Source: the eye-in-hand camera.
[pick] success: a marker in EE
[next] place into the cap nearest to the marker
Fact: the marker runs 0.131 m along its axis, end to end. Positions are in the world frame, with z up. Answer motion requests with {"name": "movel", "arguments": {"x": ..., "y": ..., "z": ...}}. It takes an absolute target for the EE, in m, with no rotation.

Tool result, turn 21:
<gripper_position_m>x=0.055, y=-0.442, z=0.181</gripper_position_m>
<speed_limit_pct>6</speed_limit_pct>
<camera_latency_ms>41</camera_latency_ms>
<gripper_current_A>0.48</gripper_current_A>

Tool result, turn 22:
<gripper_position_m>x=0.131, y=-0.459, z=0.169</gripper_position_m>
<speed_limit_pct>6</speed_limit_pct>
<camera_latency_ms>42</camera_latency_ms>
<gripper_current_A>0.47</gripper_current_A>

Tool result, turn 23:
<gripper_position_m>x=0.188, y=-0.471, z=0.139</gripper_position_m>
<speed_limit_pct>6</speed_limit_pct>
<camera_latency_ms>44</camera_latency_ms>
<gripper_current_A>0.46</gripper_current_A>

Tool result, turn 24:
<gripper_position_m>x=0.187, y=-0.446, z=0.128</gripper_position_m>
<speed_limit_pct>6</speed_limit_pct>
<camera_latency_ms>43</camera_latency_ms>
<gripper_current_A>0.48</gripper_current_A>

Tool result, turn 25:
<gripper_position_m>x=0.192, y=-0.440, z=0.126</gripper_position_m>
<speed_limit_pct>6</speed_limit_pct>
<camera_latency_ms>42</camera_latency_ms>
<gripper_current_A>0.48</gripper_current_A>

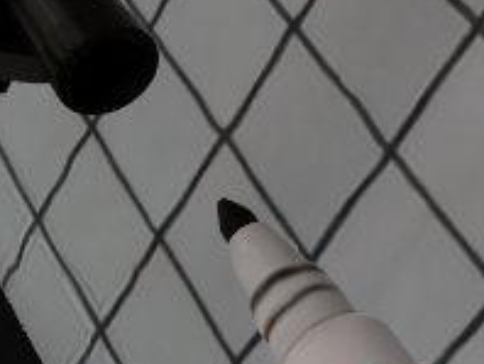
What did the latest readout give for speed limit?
6%

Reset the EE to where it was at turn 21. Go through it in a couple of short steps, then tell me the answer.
Now at x=0.192, y=-0.440, z=0.126
Move by x=-0.137, y=-0.002, z=0.055
x: 0.192 - 0.137 = 0.055
y: -0.440 - 0.002 = -0.442
z: 0.126 + 0.055 = 0.181
So: {"name": "movel", "arguments": {"x": 0.055, "y": -0.442, "z": 0.181}}
